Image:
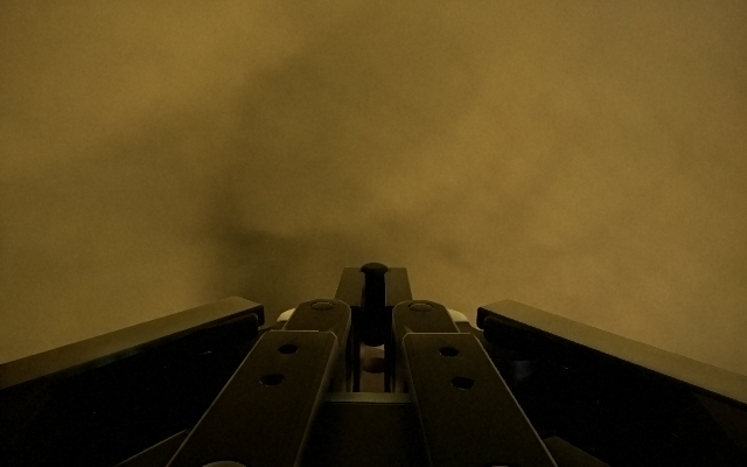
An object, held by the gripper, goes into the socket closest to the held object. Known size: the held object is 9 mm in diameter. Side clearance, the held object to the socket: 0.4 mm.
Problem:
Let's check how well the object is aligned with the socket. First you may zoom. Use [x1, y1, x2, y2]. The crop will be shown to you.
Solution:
[330, 270, 500, 440]
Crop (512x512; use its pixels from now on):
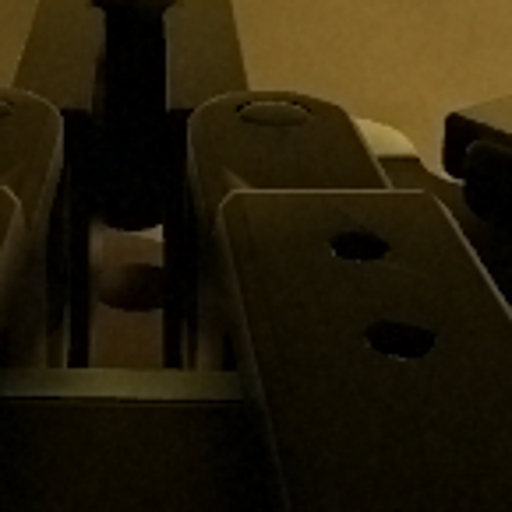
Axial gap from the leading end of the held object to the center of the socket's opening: 9.8 mm
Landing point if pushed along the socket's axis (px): [131, 303]
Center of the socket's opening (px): [137, 286]
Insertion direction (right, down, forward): [0.00, 0.97, 0.24]
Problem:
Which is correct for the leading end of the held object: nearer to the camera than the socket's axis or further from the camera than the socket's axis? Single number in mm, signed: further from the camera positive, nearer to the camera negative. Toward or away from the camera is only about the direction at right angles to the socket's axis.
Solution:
-3.4
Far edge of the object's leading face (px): [131, 197]
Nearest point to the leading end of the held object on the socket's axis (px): [137, 202]
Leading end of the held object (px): [131, 217]
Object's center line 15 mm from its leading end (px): [132, 80]
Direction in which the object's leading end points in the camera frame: [-0.01, 0.97, 0.25]
